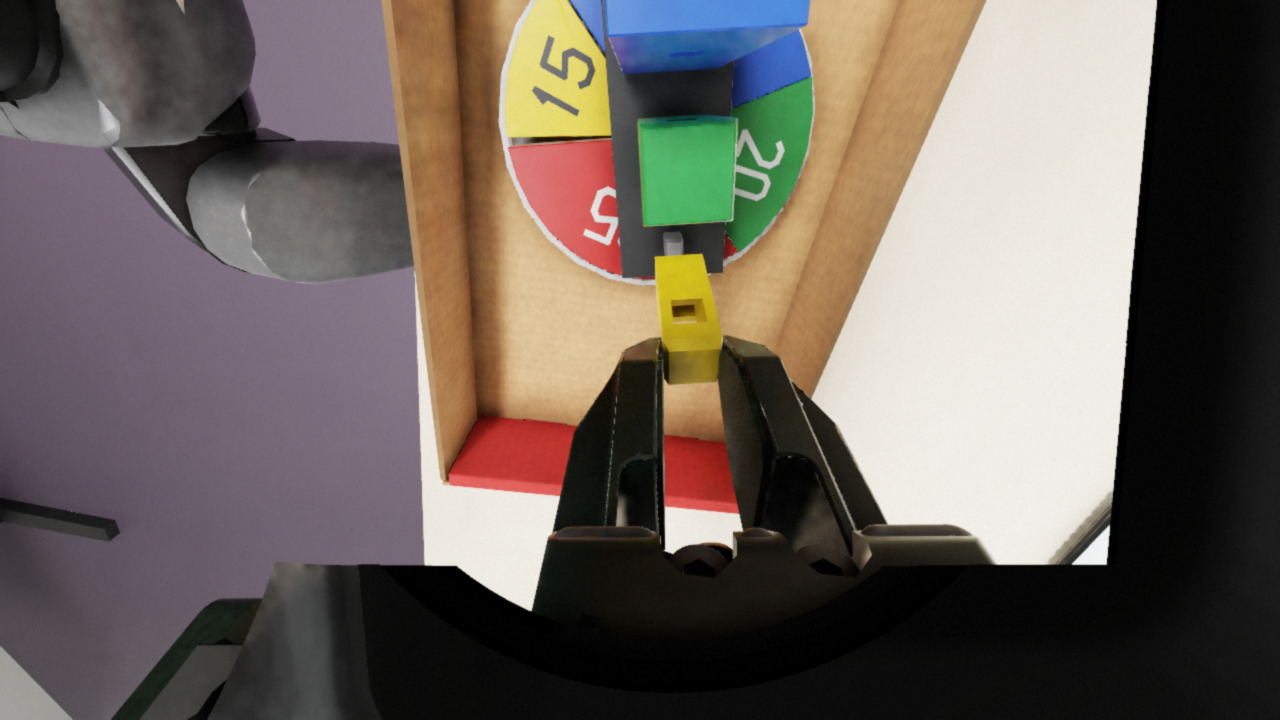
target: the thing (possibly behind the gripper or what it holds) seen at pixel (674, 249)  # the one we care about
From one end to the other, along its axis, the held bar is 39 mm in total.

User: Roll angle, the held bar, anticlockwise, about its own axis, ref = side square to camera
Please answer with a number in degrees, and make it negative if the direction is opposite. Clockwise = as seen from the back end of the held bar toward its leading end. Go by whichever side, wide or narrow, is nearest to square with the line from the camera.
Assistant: -8
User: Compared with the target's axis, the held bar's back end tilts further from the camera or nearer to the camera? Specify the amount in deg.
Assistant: 15 degrees further
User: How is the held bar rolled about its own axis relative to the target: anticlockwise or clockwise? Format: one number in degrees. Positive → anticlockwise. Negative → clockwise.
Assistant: 0
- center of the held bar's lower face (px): [678, 274]
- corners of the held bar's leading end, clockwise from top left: [654, 256], [702, 253], [700, 291], [655, 294]
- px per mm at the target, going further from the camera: 2.8
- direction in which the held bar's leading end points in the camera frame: [-0.03, -0.72, 0.70]
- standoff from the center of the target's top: 25 mm
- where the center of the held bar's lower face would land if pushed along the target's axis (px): [672, 250]
